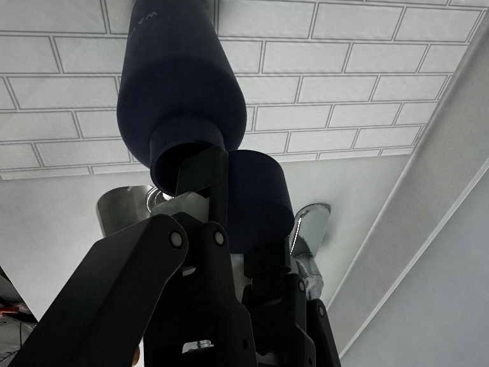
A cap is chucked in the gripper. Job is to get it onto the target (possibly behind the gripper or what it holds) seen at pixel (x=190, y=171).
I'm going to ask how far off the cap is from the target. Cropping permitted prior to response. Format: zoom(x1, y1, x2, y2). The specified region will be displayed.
zoom(110, 60, 350, 300)
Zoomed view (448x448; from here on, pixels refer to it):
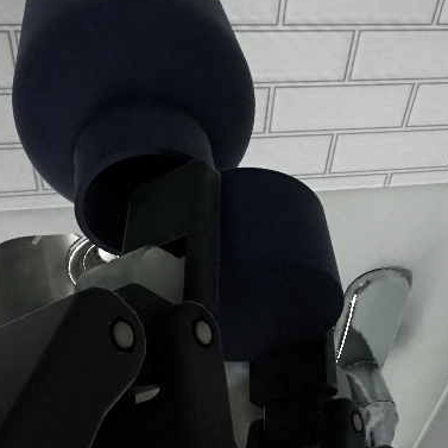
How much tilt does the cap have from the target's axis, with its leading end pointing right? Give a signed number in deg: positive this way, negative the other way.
+6
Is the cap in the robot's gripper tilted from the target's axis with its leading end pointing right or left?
right
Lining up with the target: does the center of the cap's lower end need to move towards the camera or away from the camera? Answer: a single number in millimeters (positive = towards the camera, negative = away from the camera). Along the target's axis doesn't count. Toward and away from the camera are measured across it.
+5.2
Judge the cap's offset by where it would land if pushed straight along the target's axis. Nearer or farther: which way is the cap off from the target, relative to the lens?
Farther
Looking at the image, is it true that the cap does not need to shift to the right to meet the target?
Yes
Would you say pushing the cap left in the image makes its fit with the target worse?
No
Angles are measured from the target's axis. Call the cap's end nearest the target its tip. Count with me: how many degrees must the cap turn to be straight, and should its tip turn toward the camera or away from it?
7 degrees, away from the camera.
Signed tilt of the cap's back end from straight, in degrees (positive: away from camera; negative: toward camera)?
+7°
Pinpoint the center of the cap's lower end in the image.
(239,227)
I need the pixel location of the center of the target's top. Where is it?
(150,208)
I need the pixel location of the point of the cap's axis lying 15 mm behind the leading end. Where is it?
(245,276)
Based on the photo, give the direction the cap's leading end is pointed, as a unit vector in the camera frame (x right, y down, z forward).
[-0.10, -0.76, 0.64]
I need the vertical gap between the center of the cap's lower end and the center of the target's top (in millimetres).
8.1
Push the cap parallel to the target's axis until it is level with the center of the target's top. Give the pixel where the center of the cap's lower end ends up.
(233,206)
